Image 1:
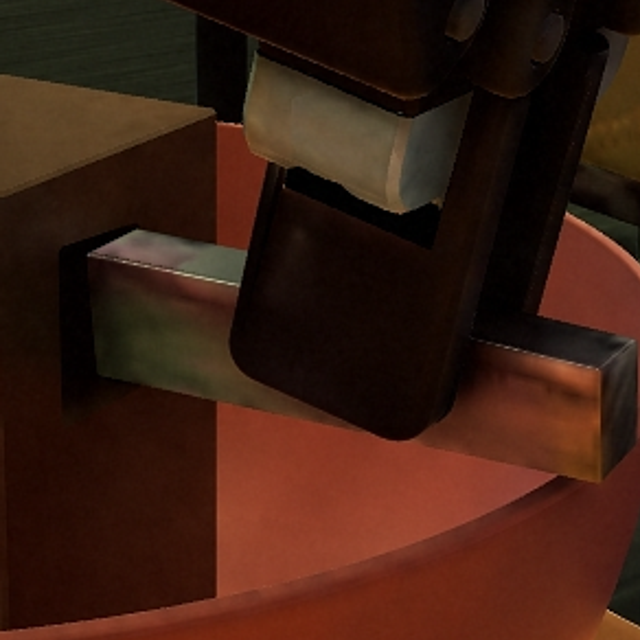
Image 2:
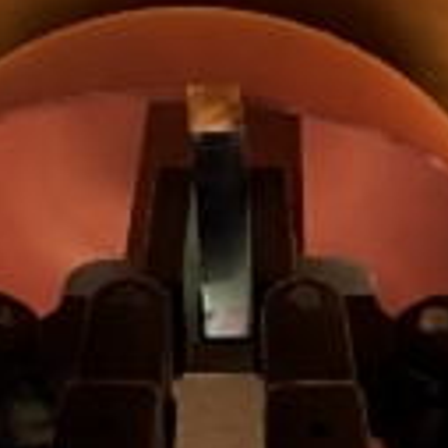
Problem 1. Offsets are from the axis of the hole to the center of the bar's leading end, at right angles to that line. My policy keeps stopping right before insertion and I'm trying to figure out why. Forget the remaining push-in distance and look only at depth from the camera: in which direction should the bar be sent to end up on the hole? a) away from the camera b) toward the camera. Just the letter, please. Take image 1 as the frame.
a
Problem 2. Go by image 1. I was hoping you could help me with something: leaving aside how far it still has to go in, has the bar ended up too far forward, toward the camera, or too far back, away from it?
forward
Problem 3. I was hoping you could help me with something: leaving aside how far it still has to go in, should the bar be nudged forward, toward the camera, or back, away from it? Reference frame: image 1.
back
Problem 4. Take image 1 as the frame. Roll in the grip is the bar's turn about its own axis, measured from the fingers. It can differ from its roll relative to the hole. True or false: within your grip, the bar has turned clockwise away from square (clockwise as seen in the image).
False
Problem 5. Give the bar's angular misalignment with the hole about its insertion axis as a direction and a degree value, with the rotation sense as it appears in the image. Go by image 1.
anticlockwise 6.8 deg
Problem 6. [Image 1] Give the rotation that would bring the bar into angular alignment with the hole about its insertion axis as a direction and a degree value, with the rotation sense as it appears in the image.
clockwise 6.8 deg
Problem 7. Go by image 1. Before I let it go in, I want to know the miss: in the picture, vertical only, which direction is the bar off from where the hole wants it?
Up
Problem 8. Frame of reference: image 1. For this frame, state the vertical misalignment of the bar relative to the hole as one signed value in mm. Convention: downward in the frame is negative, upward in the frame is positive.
+2.5 mm
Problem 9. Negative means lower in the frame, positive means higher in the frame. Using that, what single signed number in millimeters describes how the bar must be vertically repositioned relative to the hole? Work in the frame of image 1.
-2.5 mm
